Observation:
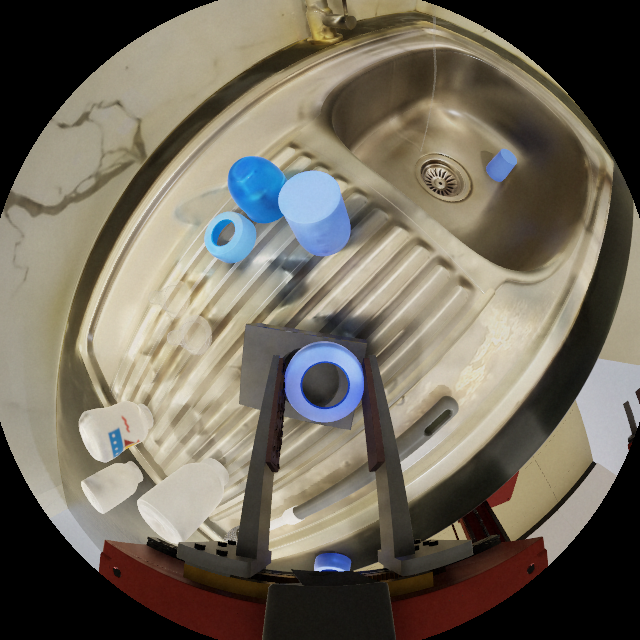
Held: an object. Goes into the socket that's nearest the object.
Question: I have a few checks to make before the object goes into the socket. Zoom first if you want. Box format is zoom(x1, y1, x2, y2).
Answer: zoom(240, 270, 430, 460)
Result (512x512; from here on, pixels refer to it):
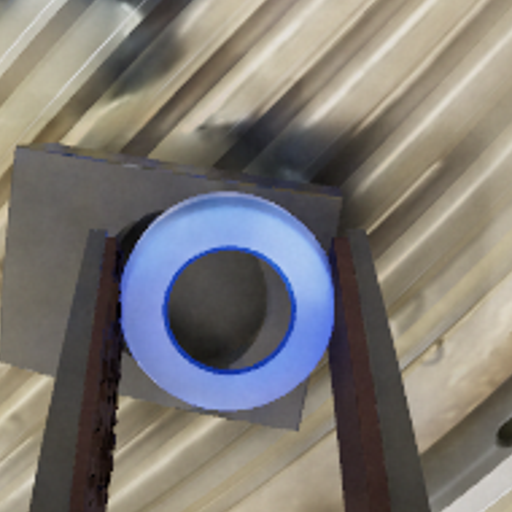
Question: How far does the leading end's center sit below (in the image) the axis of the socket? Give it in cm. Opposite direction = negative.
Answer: -0.7
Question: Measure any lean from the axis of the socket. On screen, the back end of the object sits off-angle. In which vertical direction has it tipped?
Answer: Up
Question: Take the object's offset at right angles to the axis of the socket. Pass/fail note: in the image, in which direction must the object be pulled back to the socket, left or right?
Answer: Left
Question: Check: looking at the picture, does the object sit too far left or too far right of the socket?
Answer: Too far right
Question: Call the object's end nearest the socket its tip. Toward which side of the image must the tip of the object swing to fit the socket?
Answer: Right
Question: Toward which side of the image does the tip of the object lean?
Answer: Left
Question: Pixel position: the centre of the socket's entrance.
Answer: (179, 295)
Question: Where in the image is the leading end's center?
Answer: (226, 293)
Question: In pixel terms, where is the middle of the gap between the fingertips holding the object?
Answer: (227, 266)
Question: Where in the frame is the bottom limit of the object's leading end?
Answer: (226, 389)
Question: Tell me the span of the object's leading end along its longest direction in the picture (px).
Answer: 202
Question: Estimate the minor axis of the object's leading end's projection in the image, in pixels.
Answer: 196
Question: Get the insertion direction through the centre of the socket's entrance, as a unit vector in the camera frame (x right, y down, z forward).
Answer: [0.17, -0.01, 0.99]
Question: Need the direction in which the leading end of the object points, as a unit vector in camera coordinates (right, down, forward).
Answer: [-0.01, 0.09, 1.00]
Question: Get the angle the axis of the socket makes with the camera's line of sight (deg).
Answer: 20
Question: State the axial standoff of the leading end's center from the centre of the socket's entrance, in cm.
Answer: 2.1
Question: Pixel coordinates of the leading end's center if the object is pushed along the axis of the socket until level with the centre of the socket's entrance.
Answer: (238, 272)
